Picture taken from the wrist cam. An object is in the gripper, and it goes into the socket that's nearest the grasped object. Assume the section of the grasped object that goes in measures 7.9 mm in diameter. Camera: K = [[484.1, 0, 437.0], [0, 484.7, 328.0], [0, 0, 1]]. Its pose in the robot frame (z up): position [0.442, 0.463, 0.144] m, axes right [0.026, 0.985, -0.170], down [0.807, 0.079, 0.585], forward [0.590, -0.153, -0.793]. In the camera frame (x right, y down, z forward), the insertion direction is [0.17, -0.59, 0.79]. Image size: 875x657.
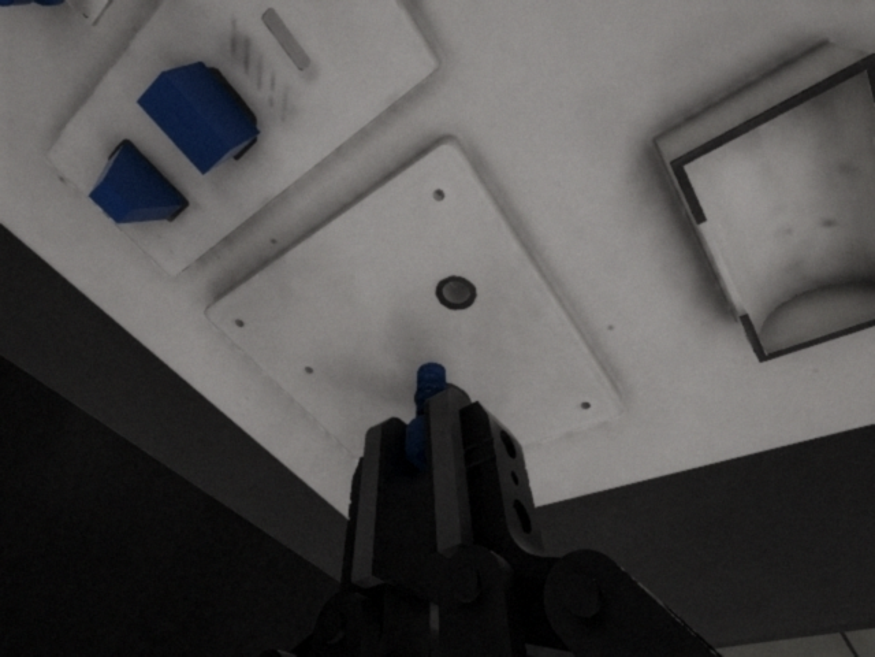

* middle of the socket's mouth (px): (455, 293)
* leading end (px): (431, 371)
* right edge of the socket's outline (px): (469, 297)
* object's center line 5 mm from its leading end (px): (431, 384)
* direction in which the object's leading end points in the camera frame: [-0.01, -0.64, 0.77]
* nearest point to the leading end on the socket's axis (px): (440, 351)
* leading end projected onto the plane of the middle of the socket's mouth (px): (447, 312)

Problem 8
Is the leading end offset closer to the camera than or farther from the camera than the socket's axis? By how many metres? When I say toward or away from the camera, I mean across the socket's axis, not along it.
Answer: 0.0078 m farther

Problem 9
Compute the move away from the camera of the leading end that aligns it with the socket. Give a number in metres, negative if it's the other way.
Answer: -0.0078

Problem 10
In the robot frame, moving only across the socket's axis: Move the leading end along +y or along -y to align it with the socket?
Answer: +y

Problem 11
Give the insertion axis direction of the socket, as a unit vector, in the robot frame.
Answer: [0.00, 0.00, -1.00]

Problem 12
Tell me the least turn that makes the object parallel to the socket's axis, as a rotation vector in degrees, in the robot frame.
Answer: [10, -4, 0]

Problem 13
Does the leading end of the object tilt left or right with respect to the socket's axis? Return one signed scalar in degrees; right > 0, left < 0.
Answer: -11.0

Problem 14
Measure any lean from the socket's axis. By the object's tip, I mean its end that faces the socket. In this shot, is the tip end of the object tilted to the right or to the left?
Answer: It's tilted to the left.
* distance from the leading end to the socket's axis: 0.0079 m
